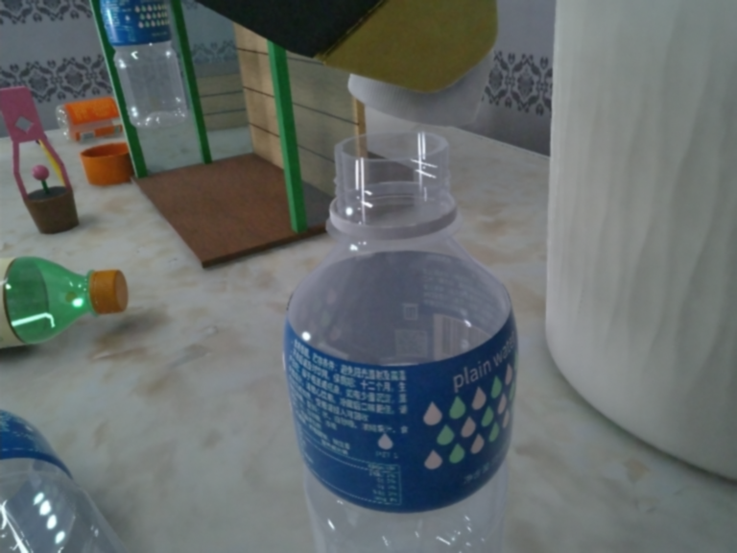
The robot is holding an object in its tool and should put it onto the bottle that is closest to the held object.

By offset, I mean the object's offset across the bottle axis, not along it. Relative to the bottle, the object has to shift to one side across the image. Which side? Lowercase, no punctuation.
left
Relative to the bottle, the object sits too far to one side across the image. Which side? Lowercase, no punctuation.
right
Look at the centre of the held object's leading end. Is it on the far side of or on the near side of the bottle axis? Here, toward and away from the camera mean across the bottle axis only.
far side
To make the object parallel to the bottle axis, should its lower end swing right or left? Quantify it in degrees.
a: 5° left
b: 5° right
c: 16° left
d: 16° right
d
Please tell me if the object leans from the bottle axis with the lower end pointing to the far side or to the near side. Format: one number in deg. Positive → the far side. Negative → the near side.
6
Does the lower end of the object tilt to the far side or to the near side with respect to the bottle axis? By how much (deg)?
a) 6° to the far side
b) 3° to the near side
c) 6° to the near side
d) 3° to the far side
a
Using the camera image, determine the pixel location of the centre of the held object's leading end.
(412, 100)
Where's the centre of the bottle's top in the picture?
(390, 144)
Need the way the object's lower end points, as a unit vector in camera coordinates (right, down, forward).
[-0.20, 0.80, 0.56]
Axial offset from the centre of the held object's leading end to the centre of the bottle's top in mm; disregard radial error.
8.0 mm
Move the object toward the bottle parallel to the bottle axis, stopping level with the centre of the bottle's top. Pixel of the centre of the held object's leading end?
(413, 134)
